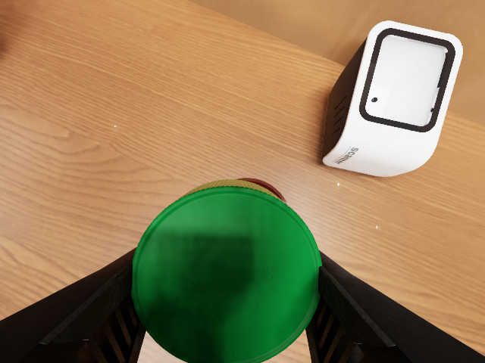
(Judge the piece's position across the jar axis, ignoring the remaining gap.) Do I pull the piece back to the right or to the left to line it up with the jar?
right

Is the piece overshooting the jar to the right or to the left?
left

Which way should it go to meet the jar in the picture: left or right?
Right

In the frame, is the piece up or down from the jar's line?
It's down from the line in the frame.

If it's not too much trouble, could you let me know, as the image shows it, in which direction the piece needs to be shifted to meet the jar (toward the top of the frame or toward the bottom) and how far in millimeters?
Toward the top of the frame, 14.6 mm

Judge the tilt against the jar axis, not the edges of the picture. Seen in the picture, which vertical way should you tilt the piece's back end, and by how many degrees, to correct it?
Up, 19.1°

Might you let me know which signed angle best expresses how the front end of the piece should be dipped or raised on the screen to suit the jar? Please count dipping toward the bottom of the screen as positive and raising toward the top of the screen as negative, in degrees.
+19.1°

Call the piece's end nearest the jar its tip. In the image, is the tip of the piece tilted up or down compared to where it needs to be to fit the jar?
up
